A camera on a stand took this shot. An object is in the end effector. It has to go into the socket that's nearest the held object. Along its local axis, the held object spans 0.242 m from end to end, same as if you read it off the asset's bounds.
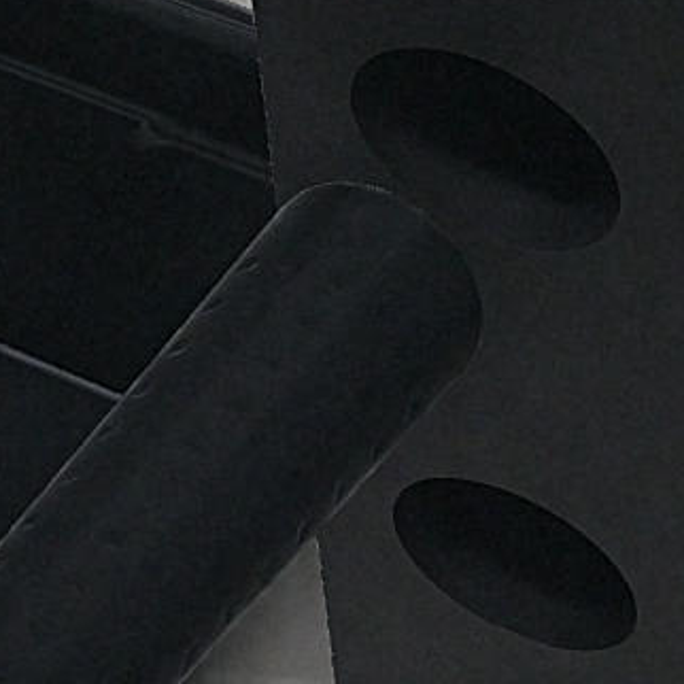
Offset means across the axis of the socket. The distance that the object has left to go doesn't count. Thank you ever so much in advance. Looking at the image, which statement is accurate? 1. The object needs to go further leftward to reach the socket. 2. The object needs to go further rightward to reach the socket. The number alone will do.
2
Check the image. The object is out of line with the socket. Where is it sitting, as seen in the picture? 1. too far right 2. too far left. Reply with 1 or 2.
2
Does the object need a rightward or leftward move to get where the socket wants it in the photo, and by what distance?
Rightward, 2.1 mm
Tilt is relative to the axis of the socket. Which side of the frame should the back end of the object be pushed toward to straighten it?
Right
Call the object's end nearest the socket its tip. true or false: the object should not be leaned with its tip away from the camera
true
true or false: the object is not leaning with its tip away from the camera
false
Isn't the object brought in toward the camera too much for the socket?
No
